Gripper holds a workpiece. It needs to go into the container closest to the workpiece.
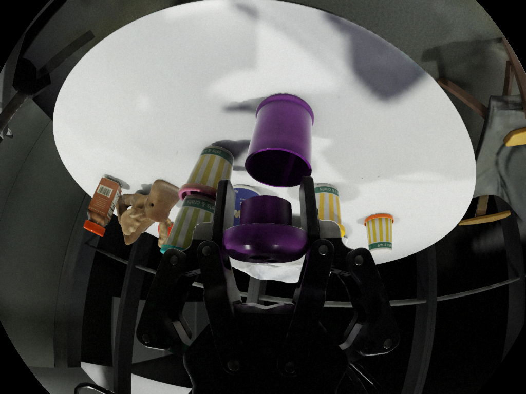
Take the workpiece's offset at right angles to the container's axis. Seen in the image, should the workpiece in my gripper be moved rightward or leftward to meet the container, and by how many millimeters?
Rightward, 3.8 mm

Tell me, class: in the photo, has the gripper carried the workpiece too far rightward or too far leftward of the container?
It has carried it too far leftward.

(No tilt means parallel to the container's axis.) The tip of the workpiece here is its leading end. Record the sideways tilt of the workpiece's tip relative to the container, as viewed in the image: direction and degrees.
Left, 7.2°

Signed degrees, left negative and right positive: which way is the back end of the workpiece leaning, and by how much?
+7.2°
